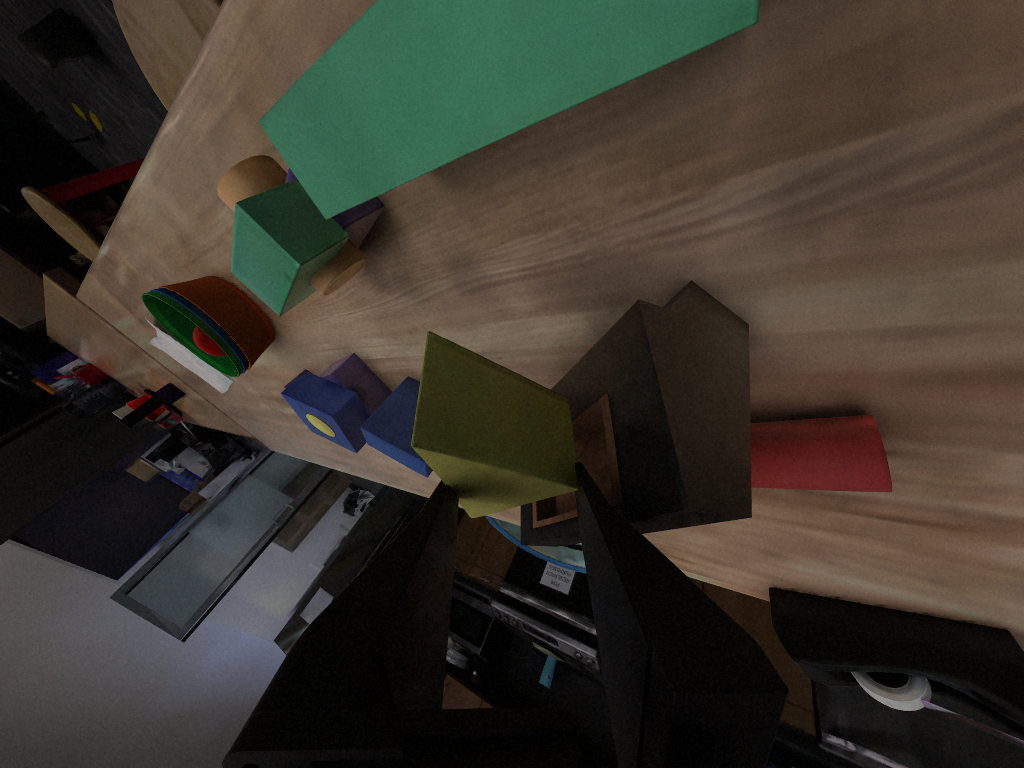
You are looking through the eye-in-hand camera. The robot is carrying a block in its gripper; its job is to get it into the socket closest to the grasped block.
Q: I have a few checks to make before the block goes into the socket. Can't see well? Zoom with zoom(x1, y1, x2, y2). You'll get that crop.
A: zoom(210, 260, 660, 710)
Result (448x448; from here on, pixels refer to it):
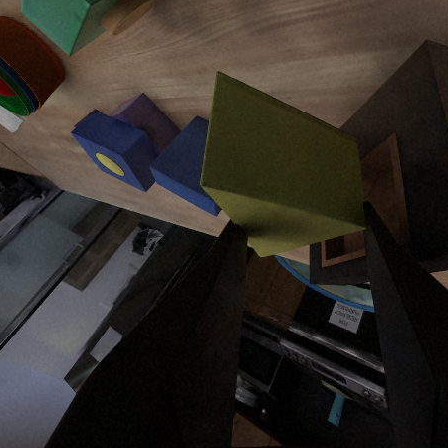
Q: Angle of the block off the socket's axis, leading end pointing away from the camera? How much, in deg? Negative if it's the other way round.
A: 20
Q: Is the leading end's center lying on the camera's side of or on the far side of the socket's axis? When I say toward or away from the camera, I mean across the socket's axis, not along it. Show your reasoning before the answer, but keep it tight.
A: Leading end at (306, 202), socket at (353, 209)
Gap along the axis ≈ 27.7 mm
Pushed straight in, it lands at (356, 209)
Its miss has a component of 3.1 px towards the camera
Scale that way ≈ 0.93 px/mm
Offset = 3.1 / 0.93 = 3.3 mm
=> camera's side
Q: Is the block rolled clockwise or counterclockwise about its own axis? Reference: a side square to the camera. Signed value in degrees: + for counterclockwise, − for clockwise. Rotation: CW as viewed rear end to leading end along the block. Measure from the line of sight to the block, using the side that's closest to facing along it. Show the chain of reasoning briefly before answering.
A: Across its leading end, its midline runs from (305, 165) to (308, 245)
Square to the camera, that would run from (316, 163) to (296, 244)
So it's rolled about 24° counterclockwise
=> 24
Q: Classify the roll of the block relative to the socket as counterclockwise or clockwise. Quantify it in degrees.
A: 3° counterclockwise
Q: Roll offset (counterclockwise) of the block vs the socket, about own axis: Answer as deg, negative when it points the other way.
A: 3
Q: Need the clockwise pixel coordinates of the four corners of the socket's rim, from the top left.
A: (323, 192), (389, 144), (401, 236), (325, 260)
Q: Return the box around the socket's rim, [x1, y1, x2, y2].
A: [323, 144, 401, 260]
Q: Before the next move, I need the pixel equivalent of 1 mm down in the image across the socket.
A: 2.0
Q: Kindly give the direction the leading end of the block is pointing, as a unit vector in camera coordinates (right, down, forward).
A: [0.75, 0.33, 0.57]
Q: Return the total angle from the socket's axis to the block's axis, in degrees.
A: 21
